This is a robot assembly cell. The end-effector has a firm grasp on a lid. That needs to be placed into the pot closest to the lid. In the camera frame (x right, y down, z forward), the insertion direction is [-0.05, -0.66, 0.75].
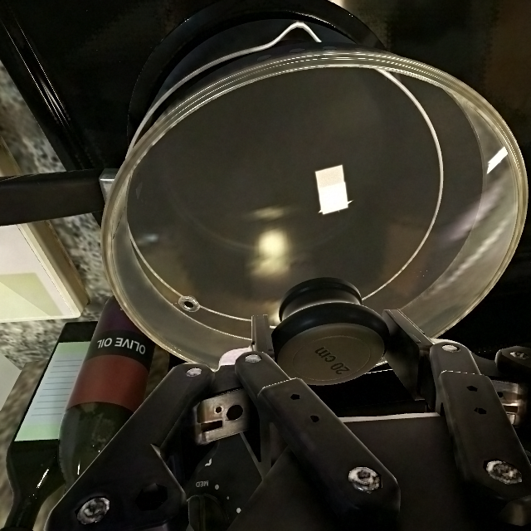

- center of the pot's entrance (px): (283, 220)
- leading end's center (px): (304, 238)
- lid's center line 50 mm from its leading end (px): (318, 304)
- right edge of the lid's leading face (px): (481, 204)
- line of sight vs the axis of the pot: 35 degrees
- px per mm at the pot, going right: 1.5
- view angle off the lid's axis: 40 degrees
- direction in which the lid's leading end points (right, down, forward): [-0.06, -0.68, 0.73]
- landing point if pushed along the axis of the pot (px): (297, 206)
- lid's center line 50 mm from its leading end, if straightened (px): (318, 302)
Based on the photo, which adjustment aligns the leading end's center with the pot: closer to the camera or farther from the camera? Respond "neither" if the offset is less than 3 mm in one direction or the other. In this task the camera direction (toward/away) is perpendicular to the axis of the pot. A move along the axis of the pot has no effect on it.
farther
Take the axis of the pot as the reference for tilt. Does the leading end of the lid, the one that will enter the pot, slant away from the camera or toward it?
toward
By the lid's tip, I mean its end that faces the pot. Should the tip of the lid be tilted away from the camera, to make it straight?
Yes
